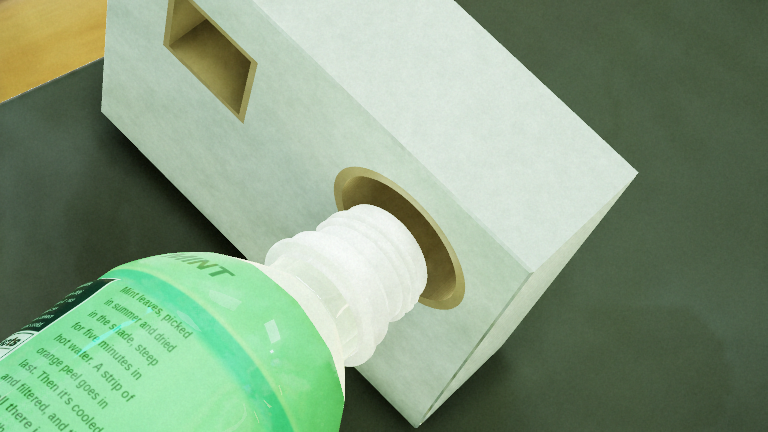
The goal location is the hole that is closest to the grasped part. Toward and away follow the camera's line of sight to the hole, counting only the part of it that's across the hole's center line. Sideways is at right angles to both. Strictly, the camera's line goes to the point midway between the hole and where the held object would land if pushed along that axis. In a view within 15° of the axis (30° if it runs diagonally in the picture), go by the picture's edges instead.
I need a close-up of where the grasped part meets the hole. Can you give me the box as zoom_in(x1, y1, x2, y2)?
zoom_in(100, 2, 530, 432)
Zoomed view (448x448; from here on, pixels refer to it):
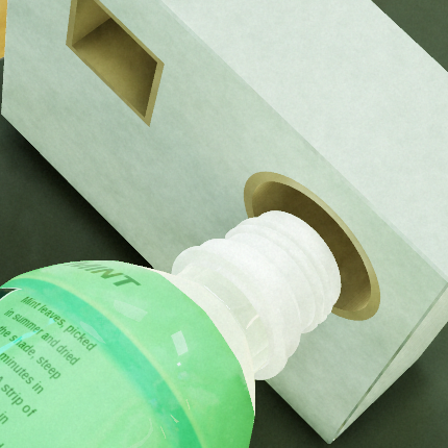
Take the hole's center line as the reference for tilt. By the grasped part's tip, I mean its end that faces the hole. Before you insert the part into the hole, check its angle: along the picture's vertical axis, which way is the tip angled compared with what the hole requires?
Down
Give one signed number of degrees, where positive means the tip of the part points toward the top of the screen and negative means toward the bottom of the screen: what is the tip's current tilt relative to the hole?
-3
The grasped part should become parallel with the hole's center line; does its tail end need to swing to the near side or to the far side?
far side
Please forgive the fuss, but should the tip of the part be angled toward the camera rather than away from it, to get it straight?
Yes
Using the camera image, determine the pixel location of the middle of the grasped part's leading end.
[297, 259]
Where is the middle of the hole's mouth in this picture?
[310, 247]
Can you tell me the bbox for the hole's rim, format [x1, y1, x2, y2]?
[252, 181, 370, 311]
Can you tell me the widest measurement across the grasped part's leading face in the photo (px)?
116
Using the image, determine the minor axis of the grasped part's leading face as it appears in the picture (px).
66
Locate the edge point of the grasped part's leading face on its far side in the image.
[273, 280]
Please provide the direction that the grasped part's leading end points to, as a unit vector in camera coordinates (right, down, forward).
[0.65, -0.49, 0.58]
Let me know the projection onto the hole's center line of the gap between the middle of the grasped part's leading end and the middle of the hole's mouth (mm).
4
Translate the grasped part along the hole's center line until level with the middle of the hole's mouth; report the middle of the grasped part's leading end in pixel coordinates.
[310, 248]
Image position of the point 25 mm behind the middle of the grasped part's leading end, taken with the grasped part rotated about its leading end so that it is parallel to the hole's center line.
[216, 330]
